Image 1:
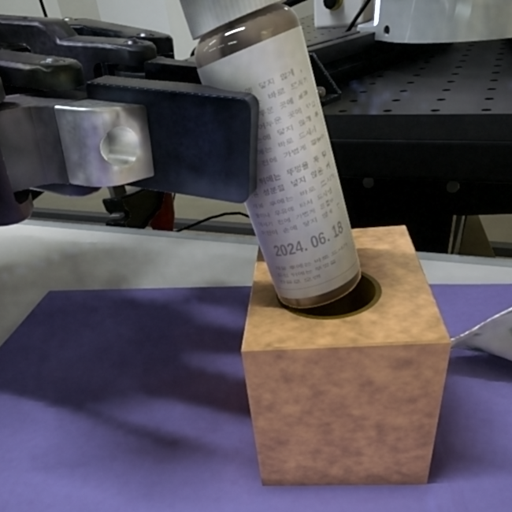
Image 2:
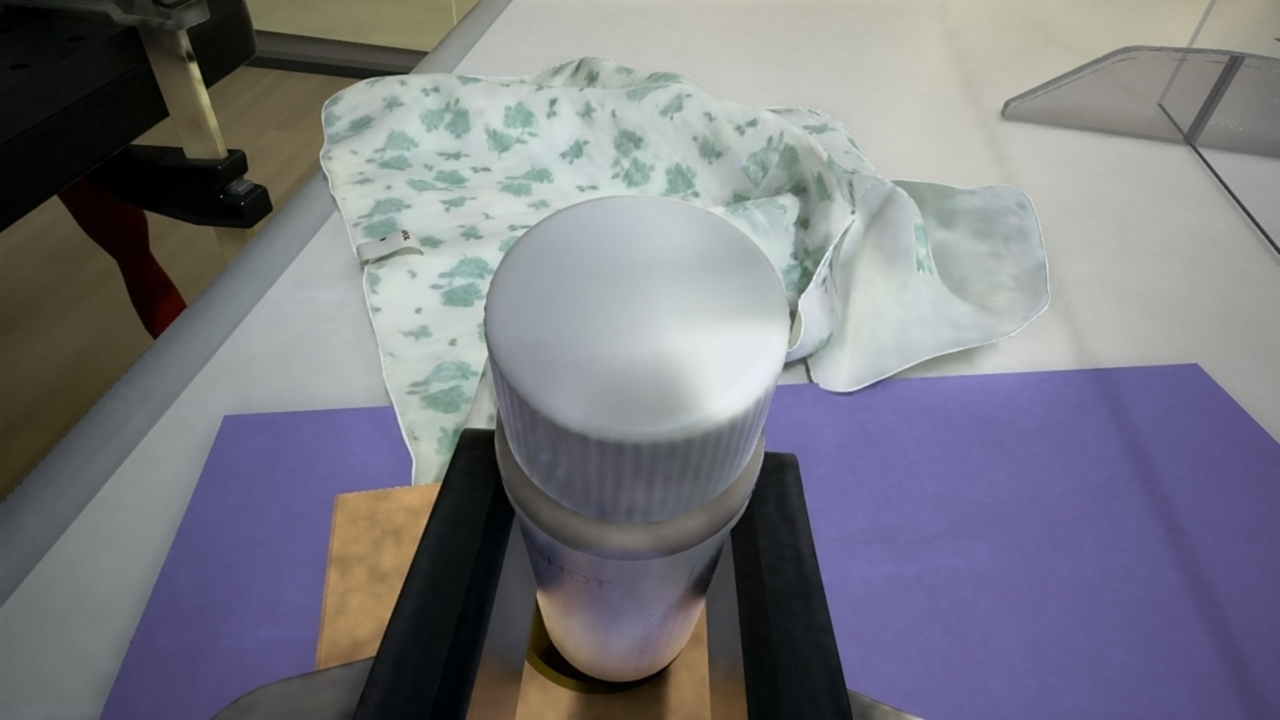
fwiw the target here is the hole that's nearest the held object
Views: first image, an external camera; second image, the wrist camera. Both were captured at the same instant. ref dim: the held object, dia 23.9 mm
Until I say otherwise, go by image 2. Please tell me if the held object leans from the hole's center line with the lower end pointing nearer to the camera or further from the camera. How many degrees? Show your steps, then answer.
Lower end at (619, 602)
50 mm back along its center line: (628, 470)
If it were straight, that would be at (640, 373)
The difference has a component of 87.4 px nearer to the camera
At about 7.04 px/mm, that's 87.4 / 7.04 = 12.4 mm
Its upper end leans asin(12.4 / 50) = 14° that way, so its lower end points further from the camera
Final answer: further, 14 degrees

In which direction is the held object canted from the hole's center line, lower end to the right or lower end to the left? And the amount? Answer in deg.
right, 1 degree

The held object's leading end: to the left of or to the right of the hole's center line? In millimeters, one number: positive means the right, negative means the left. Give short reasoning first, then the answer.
Lower end at (619, 602), hole at (601, 600)
Gap along the axis ≈ 2.5 mm
Pushed straight in, it lands at (619, 610)
Its miss has a component of 18.4 px to the right
Scale that way ≈ 6.25 px/mm
Offset = 18.4 / 6.25 = 2.9 mm
Final answer: 2.9

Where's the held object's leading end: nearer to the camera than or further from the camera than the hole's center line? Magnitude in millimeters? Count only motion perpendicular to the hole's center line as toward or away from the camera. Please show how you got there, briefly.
Image 2: lower end at (619, 602), hole at (601, 600)
Image 1: lower end at (320, 288), hole at (328, 291)
Let g be the gap along the axis, d the offset away from image 2's camera, and s the offset to the right in image 2
s ≈ 2.9 mm
In image 2 it looks -0.2 mm out along the axis: 0.48 g + 0.87 d - 0.02 s = -0.2
In image 1 it looks 0.9 mm out along the axis: 0.87 g - 0.1 d - 0.48 s = 0.9
Solving: g = 2.5 mm, d = -1.5 mm
Final answer: nearer, 1.5 mm

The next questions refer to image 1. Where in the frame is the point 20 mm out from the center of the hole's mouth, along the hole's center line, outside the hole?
(327, 223)

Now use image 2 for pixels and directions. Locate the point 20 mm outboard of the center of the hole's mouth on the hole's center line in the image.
(605, 528)

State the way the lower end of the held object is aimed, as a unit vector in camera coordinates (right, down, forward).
[-0.04, 0.54, 0.84]

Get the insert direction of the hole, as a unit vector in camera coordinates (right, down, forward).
[-0.06, 0.73, 0.68]

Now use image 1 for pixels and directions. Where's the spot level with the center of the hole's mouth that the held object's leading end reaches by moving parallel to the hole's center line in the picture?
(320, 296)

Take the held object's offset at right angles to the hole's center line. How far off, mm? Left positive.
2.2 mm

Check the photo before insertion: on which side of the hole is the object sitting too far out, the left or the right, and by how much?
The left, 2.2 mm
